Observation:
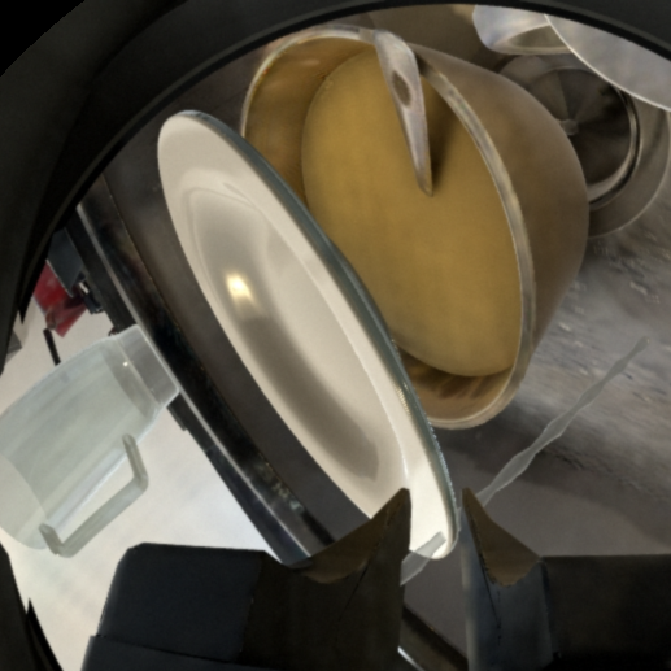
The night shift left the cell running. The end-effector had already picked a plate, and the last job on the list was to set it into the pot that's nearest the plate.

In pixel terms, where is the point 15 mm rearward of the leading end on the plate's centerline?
(299, 342)
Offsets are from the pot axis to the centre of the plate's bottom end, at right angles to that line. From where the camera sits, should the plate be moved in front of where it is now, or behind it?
in front
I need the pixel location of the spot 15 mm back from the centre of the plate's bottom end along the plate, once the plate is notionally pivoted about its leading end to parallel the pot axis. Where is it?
(299, 341)
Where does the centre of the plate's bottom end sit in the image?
(327, 324)
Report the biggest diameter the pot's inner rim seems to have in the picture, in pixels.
408
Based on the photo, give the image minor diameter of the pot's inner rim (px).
232
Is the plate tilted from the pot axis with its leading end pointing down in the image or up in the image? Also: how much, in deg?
1 degree up
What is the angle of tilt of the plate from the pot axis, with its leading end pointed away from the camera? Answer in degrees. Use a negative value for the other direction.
-3
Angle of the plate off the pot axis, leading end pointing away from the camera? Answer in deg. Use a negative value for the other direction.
-3
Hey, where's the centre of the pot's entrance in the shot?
(345, 248)
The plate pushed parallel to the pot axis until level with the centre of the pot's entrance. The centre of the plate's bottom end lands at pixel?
(366, 301)
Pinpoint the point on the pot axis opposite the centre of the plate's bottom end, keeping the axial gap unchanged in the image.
(302, 270)
